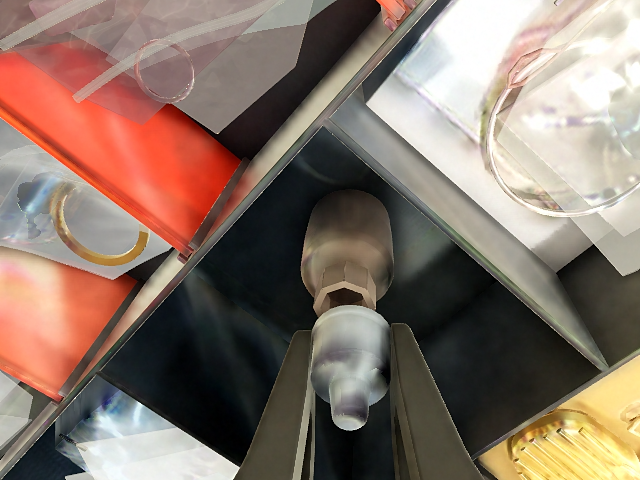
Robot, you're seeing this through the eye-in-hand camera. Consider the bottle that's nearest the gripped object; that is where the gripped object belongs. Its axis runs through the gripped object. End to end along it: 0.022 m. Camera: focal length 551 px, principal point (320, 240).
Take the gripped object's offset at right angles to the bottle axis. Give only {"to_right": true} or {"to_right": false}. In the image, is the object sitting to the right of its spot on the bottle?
{"to_right": true}

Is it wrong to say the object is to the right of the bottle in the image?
No

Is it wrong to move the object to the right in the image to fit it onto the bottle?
Yes

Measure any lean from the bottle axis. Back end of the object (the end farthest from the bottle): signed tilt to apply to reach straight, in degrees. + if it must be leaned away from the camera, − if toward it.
-6°

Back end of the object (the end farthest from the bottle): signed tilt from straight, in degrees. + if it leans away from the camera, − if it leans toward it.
6°

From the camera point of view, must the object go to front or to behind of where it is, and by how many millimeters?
To front, 5.9 mm

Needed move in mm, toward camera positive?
5.9 mm

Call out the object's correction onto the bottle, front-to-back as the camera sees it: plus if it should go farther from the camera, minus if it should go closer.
-5.9 mm
